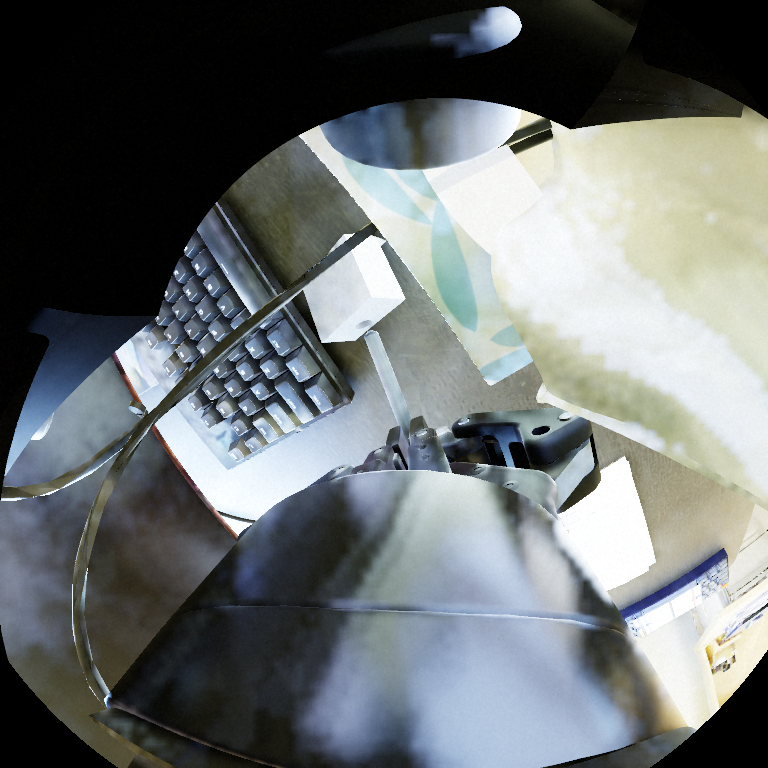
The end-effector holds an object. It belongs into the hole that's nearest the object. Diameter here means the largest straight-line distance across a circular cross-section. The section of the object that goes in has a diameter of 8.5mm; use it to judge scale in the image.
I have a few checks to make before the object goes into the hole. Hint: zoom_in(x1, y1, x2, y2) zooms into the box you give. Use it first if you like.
zoom_in(310, 290, 410, 390)
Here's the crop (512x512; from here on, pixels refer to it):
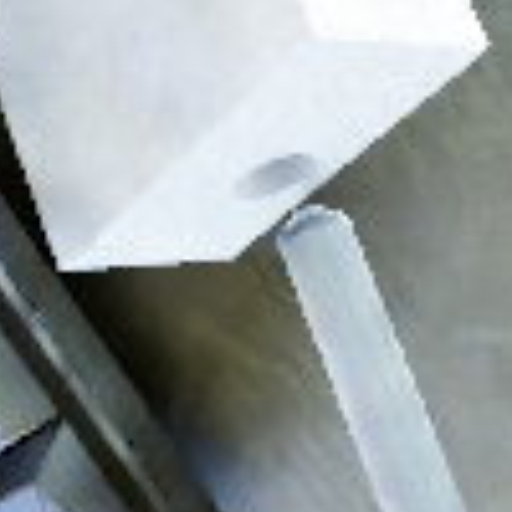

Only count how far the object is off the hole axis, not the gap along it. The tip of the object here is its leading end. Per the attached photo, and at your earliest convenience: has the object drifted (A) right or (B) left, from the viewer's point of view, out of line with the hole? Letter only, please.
A

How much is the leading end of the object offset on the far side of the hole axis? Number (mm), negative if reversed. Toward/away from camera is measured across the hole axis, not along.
9.0

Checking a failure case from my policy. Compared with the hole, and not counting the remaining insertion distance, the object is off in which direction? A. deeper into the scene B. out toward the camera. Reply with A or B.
A

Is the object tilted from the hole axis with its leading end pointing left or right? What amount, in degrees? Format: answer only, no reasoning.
right, 1 degree

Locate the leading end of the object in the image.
(304, 210)

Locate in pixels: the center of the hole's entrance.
(274, 176)

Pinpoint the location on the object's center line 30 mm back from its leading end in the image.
(398, 447)

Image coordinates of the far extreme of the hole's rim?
(280, 191)

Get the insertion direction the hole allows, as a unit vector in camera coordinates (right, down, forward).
[-0.37, -0.91, 0.17]

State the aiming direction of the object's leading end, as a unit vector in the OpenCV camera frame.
[-0.36, -0.92, 0.17]

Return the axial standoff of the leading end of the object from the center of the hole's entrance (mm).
1.8 mm

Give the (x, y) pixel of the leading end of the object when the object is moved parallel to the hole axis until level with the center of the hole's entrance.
(299, 197)

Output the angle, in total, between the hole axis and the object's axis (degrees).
1 degree
